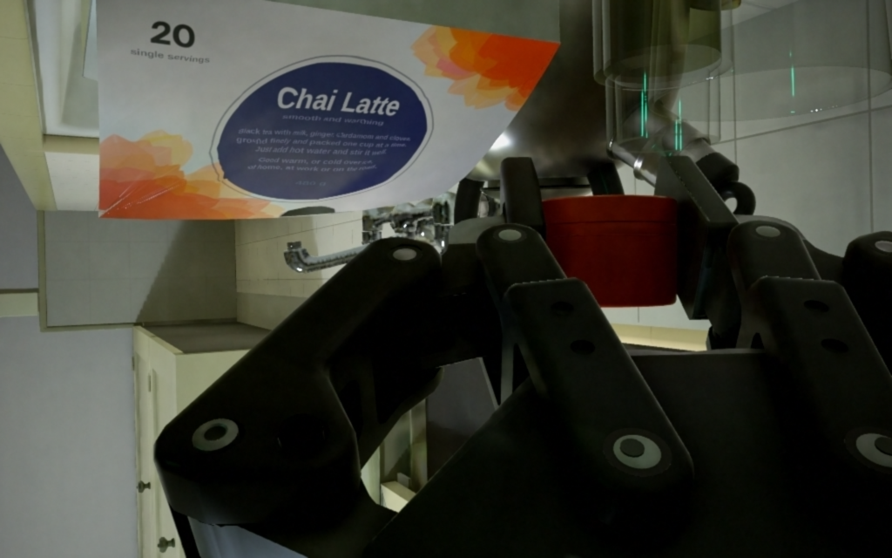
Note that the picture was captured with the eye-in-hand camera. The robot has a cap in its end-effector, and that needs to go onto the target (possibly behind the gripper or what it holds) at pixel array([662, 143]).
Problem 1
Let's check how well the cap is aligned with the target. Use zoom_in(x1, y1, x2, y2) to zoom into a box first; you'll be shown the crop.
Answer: zoom_in(370, 0, 850, 480)
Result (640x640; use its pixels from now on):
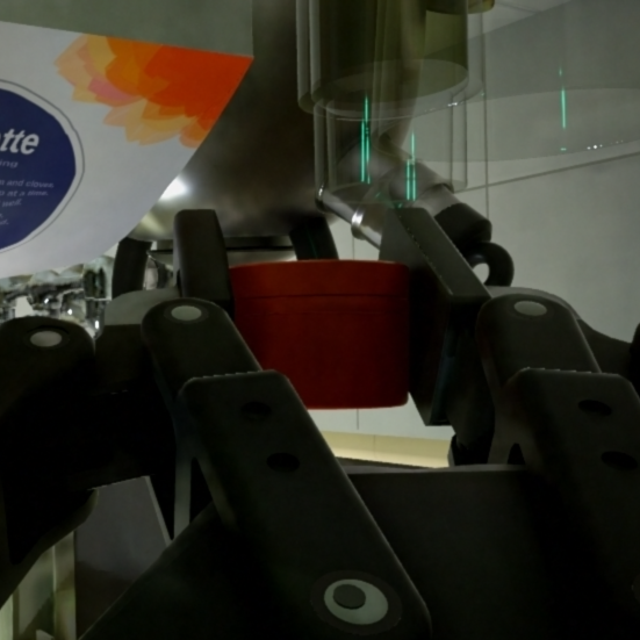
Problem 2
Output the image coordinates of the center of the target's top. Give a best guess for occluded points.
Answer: (389, 191)
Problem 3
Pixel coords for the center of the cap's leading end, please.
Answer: (308, 269)
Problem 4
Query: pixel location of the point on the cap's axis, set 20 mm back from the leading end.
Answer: (309, 390)
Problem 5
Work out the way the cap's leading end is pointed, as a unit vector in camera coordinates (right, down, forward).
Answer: [-0.01, -1.00, -0.01]
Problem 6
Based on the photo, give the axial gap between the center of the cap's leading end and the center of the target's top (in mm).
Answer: 14.9 mm
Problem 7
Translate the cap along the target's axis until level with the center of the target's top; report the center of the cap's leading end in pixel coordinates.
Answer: (307, 179)
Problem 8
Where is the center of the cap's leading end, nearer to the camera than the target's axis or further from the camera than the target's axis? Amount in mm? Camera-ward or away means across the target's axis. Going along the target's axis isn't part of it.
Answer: nearer, 17.2 mm
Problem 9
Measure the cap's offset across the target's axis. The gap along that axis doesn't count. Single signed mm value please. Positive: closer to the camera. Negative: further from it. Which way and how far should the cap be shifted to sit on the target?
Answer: -17.2
